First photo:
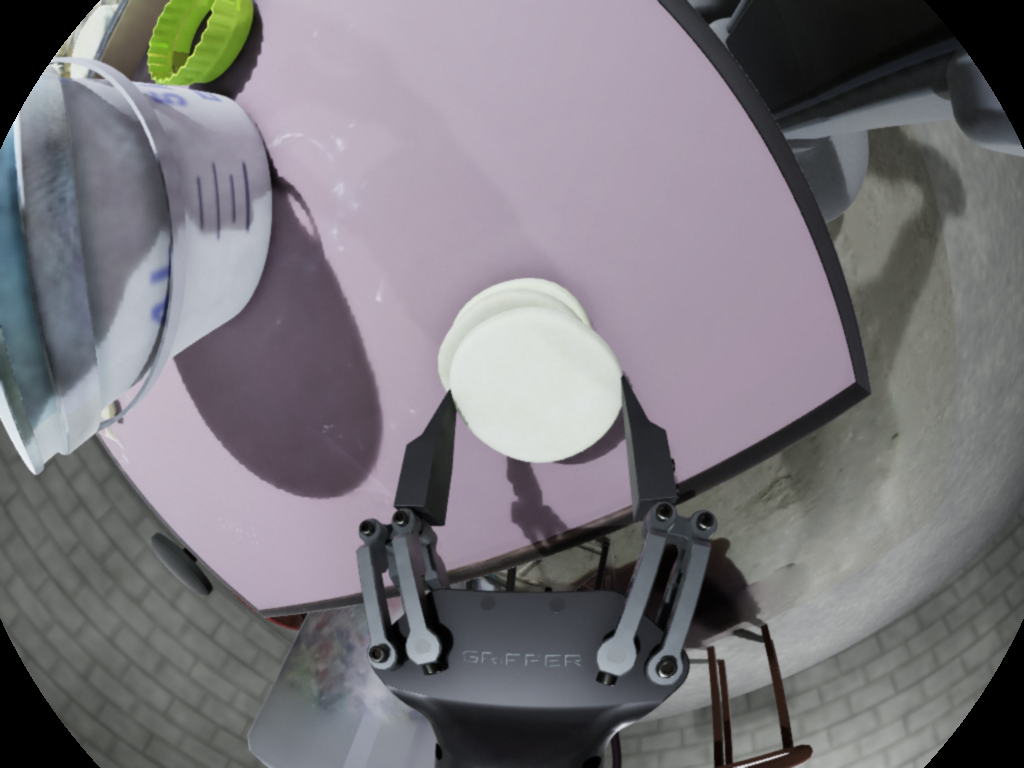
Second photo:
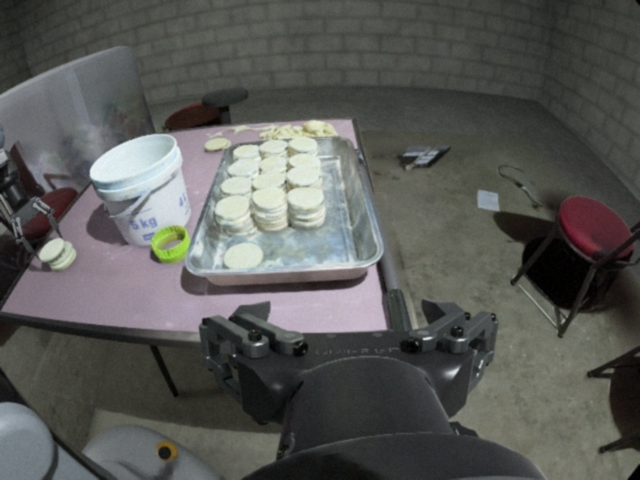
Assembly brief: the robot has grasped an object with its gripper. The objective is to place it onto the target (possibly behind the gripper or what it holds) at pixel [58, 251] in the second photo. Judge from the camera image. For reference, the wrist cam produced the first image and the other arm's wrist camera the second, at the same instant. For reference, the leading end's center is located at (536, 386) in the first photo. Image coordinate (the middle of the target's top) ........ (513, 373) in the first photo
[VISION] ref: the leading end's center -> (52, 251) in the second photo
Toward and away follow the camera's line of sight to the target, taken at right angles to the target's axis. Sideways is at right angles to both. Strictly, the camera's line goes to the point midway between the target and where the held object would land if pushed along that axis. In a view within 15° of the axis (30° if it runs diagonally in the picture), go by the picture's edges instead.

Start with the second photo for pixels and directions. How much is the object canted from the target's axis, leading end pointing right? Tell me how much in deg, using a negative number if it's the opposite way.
+2.4

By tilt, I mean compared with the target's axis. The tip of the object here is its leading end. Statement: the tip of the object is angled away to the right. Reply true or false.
true

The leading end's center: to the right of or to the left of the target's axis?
Left

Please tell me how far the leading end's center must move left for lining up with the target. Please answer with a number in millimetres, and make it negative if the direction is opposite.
-11.6
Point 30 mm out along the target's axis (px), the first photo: (501, 406)
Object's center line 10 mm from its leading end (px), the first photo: (535, 398)
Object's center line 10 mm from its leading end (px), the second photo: (50, 248)
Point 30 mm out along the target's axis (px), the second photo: (52, 241)
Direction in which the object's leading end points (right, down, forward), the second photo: [0.09, 0.73, 0.67]
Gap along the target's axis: 8.6 mm
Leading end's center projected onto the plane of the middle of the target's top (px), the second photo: (54, 253)
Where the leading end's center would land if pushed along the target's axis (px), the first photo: (538, 377)
